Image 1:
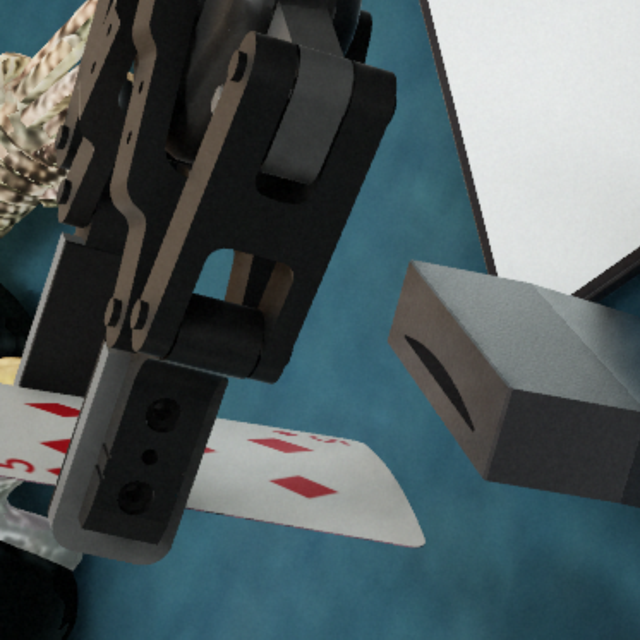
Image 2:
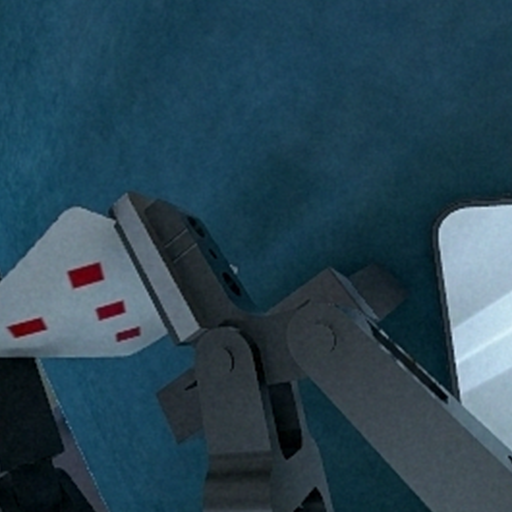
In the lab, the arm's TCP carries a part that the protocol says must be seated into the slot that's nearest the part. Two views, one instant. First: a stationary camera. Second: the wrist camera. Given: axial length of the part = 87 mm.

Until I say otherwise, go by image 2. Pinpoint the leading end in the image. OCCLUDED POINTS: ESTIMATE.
(183, 317)
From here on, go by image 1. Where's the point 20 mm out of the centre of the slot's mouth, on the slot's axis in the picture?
(344, 356)
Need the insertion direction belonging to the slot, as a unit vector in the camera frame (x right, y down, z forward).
[0.92, 0.18, 0.35]
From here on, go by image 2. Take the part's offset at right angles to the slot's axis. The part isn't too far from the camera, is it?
Yes, it is.
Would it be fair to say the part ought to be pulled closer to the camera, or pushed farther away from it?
pulled
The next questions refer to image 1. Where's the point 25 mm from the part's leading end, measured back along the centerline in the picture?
(272, 467)
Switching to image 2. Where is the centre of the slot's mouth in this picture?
(247, 350)
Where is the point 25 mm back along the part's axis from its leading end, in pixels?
(145, 311)
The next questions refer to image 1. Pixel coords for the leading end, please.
(394, 487)
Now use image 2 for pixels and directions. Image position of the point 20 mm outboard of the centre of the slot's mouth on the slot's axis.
(223, 348)
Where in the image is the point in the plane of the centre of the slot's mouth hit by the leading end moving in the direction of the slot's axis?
(192, 318)
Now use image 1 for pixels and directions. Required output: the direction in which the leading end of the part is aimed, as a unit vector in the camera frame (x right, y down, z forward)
[0.92, 0.18, 0.36]
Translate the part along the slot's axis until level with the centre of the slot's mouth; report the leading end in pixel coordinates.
(427, 492)
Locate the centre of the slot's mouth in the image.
(439, 373)
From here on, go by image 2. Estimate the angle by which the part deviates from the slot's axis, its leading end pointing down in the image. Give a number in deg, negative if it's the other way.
0
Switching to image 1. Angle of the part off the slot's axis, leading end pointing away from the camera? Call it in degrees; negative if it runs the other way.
+1
